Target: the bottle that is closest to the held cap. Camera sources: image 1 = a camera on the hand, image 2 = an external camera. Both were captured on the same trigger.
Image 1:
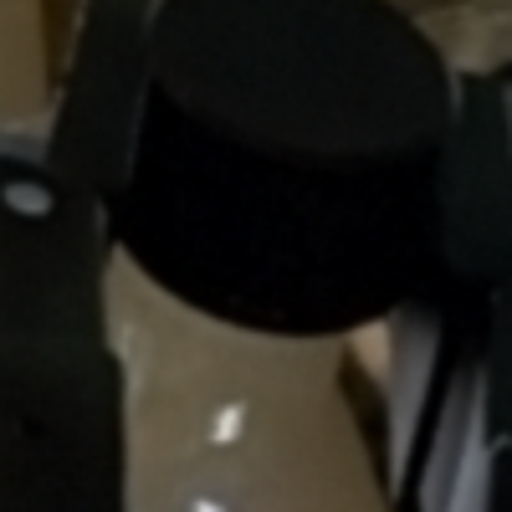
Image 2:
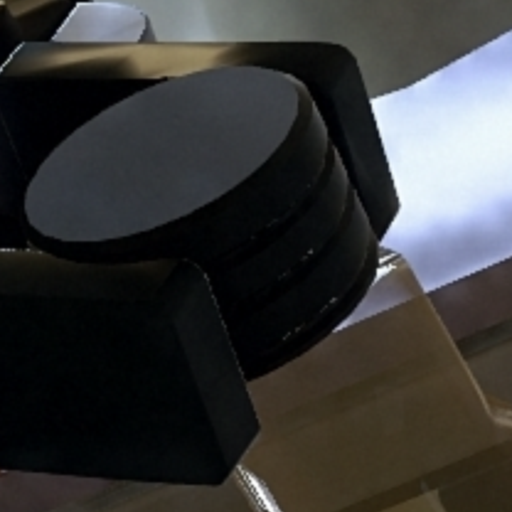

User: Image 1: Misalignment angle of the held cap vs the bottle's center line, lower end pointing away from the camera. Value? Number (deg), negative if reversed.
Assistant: -5.4
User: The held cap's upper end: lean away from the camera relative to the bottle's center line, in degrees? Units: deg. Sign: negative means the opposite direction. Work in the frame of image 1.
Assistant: +5.4
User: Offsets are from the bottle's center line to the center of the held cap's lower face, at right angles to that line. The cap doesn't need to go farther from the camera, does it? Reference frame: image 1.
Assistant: Yes, it does.
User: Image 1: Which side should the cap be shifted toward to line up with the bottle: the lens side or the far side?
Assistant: the far side
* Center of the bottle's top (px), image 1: x=241, y=225
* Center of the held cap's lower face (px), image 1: x=261, y=219
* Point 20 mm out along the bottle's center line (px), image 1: x=286, y=58
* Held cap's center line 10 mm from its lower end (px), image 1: x=284, y=128
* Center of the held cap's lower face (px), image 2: x=236, y=304
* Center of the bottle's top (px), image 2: x=294, y=328
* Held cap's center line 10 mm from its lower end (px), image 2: x=195, y=221
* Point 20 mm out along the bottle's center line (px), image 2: x=195, y=163
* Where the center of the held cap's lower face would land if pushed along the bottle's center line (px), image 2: x=259, y=341
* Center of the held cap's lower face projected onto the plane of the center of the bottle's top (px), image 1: x=251, y=257
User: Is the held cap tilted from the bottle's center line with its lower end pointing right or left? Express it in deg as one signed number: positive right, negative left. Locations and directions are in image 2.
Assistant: -4.4
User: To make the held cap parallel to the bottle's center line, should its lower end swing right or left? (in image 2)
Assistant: Right
